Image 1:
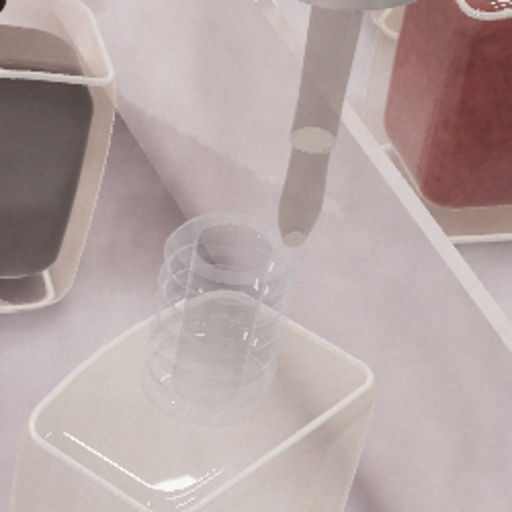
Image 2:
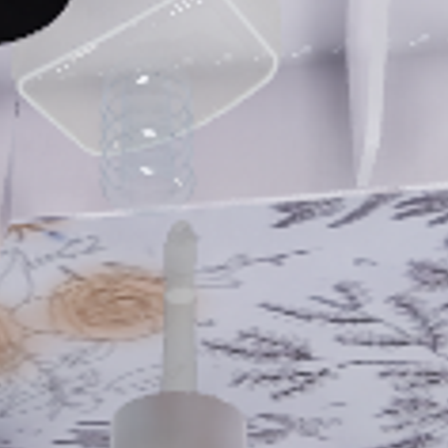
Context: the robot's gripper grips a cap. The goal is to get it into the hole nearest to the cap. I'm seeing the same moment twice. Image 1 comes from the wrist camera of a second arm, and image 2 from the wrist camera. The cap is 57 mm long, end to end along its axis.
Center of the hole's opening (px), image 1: [233, 247]
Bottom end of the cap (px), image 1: [294, 239]
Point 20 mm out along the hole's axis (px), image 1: [275, 48]
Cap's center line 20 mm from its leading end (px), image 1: [333, 35]
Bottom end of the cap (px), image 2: [180, 225]
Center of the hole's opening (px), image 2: [148, 190]
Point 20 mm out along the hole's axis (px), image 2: [150, 335]
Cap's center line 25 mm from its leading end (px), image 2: [178, 407]
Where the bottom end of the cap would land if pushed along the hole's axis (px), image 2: [180, 206]
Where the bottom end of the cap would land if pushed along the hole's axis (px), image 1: [288, 265]
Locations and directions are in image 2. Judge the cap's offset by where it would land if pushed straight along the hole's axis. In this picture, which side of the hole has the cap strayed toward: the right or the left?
It has strayed toward the right.
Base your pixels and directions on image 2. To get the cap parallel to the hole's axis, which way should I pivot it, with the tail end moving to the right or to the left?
Right
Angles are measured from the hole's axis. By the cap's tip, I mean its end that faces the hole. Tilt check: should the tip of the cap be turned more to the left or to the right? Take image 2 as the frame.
left
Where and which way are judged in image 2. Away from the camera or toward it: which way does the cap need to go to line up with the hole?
toward
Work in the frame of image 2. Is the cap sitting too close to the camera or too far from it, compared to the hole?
Too far
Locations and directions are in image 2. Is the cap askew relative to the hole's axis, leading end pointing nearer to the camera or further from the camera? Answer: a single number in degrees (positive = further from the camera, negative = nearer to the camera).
1
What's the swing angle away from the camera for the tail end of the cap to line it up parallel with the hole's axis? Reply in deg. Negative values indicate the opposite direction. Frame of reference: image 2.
1
